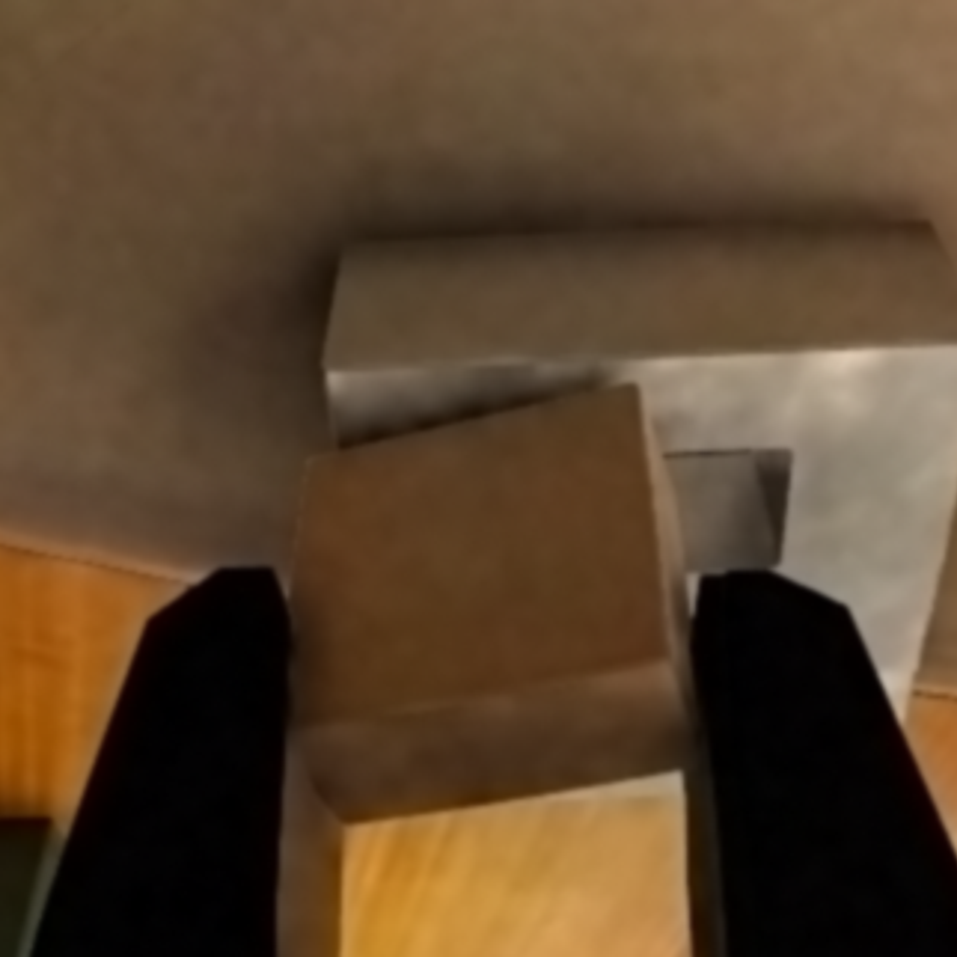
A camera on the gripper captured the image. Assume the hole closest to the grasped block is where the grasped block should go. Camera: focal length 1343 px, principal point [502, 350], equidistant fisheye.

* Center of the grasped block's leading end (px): [492, 473]
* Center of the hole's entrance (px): [623, 518]
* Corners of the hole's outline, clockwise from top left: [451, 463], [794, 447], [780, 567], [463, 583]
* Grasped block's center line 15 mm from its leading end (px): [491, 607]
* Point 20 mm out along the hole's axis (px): [640, 684]
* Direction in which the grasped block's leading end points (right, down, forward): [0.00, -0.64, 0.77]
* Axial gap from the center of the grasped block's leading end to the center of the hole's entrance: 1.8 mm
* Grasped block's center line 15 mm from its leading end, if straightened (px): [492, 597]
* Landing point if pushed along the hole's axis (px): [492, 460]

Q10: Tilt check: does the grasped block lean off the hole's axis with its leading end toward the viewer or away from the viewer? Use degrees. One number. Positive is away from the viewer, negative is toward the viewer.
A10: -4.4

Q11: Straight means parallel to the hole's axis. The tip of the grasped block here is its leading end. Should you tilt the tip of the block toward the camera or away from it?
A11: away

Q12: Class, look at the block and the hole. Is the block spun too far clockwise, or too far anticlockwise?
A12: anticlockwise

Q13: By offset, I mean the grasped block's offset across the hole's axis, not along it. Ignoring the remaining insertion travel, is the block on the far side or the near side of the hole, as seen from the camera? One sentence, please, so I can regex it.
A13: It is on the near side.

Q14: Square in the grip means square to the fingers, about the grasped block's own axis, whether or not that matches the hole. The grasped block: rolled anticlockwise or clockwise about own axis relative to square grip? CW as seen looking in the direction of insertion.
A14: Anticlockwise

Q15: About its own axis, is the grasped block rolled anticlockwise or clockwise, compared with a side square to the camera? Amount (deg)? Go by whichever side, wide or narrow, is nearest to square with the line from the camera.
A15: 18.3 degrees anticlockwise
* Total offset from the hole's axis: 13.9 mm
